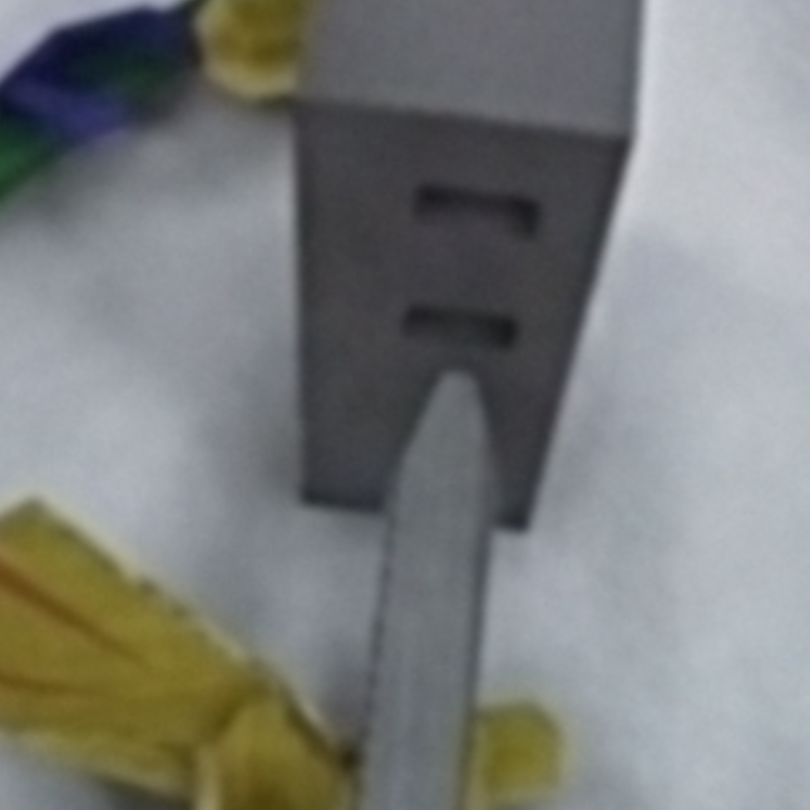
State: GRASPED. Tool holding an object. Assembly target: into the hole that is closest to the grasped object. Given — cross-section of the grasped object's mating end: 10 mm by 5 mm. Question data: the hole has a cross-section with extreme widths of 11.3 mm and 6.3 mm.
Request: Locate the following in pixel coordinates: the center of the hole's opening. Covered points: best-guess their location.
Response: (459, 327)

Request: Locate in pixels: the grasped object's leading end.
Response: (455, 381)

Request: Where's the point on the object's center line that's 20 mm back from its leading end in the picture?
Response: (436, 550)

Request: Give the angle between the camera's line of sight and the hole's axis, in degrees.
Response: 56

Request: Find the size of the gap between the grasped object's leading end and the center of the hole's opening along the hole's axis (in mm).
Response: 4

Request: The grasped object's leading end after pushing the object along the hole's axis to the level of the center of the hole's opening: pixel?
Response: (460, 349)

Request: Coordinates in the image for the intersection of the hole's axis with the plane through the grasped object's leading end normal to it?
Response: (455, 360)

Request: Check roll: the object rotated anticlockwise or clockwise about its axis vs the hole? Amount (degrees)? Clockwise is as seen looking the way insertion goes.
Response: 5° clockwise

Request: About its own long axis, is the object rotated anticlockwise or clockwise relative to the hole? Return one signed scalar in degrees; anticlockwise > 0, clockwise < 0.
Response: -5

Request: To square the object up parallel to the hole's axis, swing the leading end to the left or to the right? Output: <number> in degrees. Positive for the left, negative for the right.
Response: 0

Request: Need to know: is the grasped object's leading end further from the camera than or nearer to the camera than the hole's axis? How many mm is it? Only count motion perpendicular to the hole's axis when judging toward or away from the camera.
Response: 4 mm further

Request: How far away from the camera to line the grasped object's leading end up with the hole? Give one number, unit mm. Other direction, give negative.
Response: -4
